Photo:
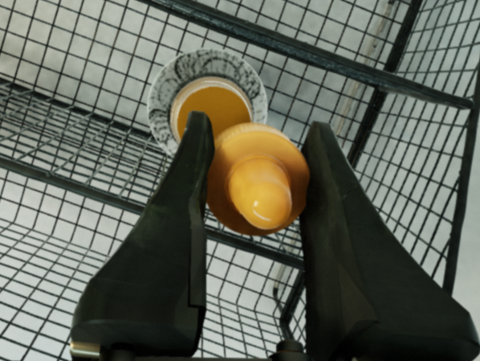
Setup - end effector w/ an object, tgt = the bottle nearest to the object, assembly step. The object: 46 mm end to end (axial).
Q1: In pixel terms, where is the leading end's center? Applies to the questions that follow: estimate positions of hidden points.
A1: [251, 172]
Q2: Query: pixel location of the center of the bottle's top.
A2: [213, 123]
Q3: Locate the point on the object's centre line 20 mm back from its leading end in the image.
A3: [257, 185]
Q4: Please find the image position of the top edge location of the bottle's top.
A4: [214, 86]
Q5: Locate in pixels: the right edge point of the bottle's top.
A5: [250, 123]
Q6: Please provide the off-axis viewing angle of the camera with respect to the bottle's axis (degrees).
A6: 6
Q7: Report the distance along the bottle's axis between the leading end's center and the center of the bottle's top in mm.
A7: Unclear when looking along the axis: probably 9 to 29 mm. A side view would help.
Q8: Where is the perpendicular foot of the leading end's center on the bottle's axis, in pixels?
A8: [216, 130]
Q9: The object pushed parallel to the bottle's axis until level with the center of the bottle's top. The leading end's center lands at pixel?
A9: [244, 161]
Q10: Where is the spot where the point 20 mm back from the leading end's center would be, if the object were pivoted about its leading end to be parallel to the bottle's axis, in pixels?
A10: [259, 185]
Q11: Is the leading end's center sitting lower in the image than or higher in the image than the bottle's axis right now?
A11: Lower
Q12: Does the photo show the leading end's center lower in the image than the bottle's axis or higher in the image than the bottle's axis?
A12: Lower
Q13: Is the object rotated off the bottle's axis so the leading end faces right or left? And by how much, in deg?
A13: 1 degree right
